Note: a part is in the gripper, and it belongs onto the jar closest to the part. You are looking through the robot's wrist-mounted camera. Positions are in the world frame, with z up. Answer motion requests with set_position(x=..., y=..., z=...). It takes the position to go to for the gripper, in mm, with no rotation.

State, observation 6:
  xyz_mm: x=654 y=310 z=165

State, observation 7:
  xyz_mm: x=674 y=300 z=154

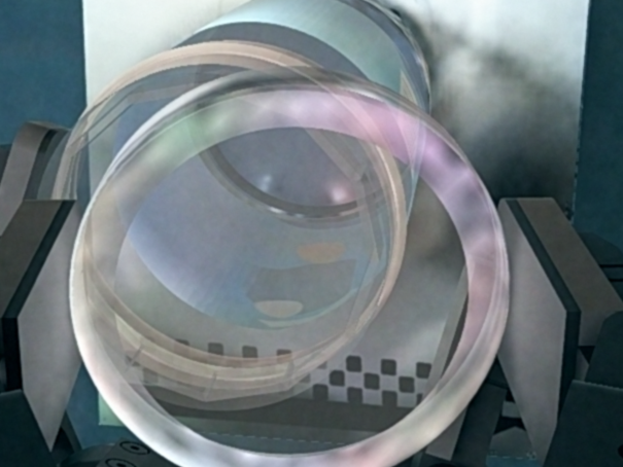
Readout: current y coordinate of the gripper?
300
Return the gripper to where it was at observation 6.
set_position(x=654, y=310, z=165)
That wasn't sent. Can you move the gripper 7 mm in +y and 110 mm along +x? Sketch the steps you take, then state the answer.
Now at x=674 y=300 z=154
Move by x=110 y=7 z=0
x: 674 + 110 = 784
y: 300 + 7 = 307
z: 154 + 0 = 154
Final answer: set_position(x=784, y=307, z=154)
